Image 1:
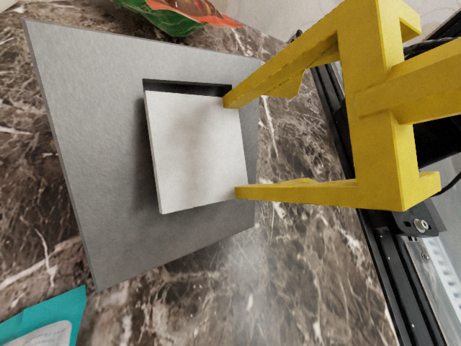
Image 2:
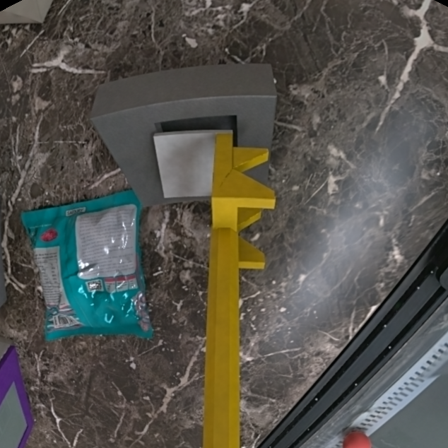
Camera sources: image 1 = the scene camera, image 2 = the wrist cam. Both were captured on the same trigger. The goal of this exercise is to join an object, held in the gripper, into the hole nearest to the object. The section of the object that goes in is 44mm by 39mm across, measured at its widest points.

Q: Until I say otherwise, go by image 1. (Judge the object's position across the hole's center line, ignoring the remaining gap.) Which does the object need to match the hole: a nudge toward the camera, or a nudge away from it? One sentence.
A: It needs a nudge away from the camera.
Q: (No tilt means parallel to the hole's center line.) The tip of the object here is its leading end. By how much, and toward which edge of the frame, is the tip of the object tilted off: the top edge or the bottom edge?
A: 17.2° toward the bottom edge
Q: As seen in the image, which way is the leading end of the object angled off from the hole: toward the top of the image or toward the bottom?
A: bottom
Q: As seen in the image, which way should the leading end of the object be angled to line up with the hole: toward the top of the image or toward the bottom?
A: top
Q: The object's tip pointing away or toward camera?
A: away
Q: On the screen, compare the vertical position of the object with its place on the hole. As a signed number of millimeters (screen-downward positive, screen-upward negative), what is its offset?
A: +5.5 mm
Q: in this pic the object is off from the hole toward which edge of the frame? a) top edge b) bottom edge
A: b
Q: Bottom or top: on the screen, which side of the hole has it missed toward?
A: bottom
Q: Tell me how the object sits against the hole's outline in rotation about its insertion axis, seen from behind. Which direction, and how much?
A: Clockwise, 3.4 degrees
